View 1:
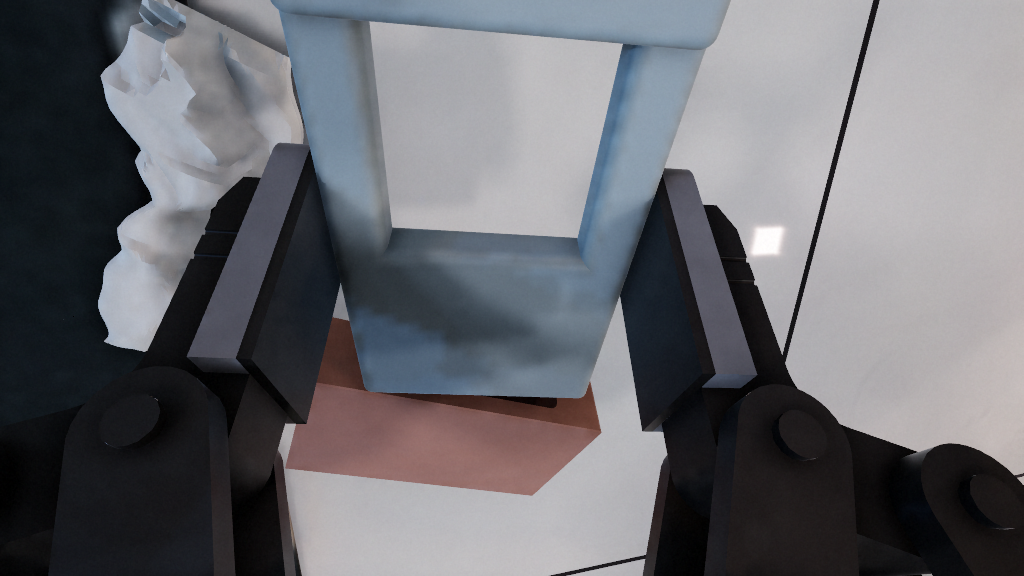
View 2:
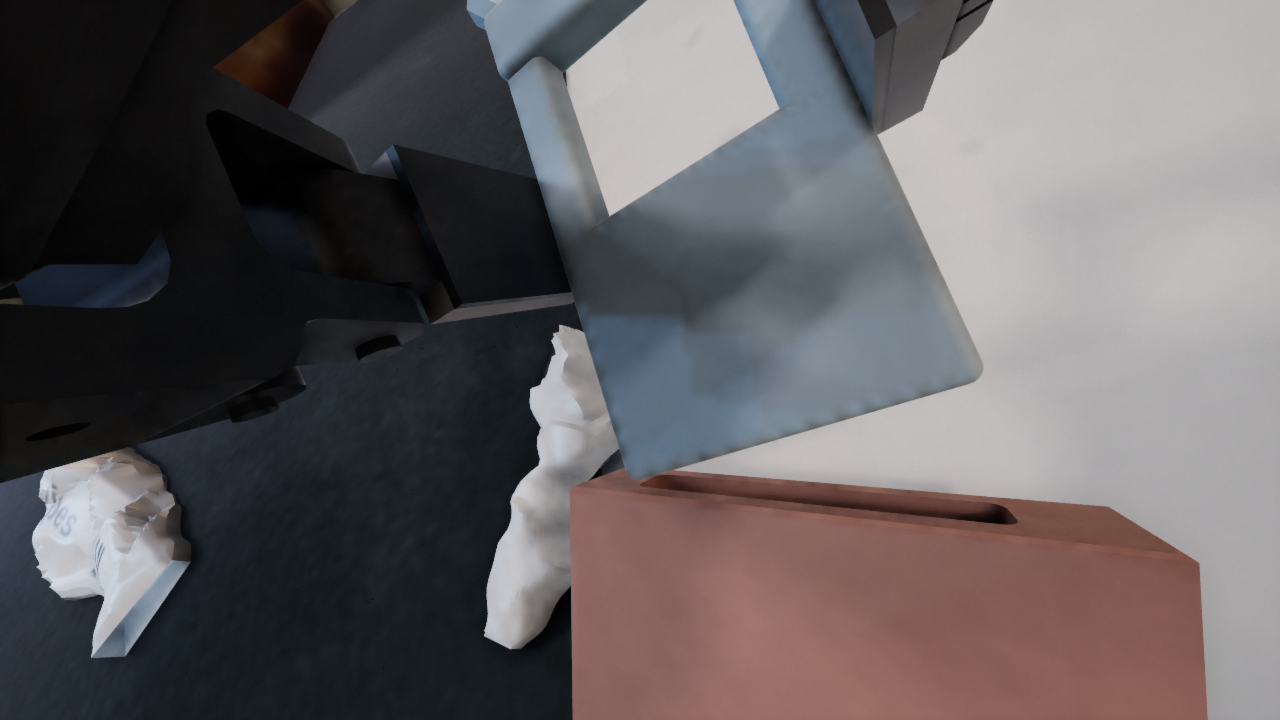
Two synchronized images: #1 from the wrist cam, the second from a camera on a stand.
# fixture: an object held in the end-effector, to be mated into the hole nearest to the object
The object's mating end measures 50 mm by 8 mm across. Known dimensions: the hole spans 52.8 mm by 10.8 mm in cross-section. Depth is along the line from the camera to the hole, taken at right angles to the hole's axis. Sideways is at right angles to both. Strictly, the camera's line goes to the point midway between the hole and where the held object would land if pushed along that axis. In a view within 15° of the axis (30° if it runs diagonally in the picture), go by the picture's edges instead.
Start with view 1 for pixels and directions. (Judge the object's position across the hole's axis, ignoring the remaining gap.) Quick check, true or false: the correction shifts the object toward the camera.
False

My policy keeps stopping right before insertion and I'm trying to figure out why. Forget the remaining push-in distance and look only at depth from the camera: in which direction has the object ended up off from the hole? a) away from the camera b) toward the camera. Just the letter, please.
b

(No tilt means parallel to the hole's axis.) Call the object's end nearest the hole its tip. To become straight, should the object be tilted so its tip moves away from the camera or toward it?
It should be tilted so its tip moves toward the camera.

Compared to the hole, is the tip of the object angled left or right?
Right.

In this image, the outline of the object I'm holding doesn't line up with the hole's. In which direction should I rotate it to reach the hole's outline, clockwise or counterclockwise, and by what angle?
Counterclockwise, 3°.

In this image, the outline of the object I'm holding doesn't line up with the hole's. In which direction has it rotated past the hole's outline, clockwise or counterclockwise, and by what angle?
Clockwise, 3°.

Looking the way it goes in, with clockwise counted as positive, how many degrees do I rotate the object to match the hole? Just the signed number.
-3
